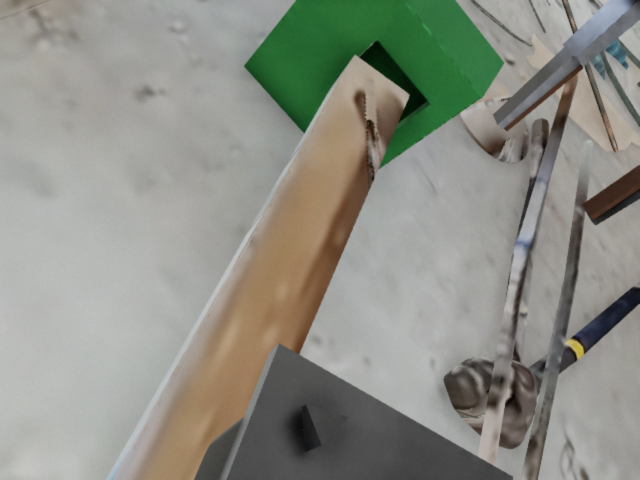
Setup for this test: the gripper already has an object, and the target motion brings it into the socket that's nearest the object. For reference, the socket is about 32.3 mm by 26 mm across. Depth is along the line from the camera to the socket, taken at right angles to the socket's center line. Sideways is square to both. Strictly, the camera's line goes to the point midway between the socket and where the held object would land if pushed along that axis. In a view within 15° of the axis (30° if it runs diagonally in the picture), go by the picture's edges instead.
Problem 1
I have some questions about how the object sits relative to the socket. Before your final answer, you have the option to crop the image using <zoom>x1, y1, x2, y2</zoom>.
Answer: <zoom>200, 10, 480, 290</zoom>
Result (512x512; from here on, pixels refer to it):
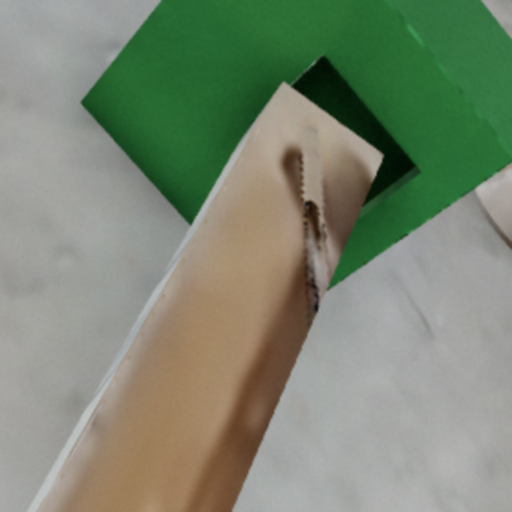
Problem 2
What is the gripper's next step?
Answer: Tilt the object's tail end 9.7 degrees left and 5.0 degrees to the near side, pivoting on its leading end. Twist it 8.1 degrees clockwise, as seen from its tail end. Move the object 3.5 mm right. Then push it straight in.
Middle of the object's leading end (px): (310, 147)
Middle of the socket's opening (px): (332, 148)
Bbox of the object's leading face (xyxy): [240, 79, 384, 209]
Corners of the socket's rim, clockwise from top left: (247, 126), (322, 53), (421, 172), (340, 233)
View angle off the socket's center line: 33.0 degrees
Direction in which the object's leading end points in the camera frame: [0.38, -0.73, 0.56]
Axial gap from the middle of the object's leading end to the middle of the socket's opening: 5.5 mm
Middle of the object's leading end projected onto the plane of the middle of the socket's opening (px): (320, 137)
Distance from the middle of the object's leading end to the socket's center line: 3.5 mm
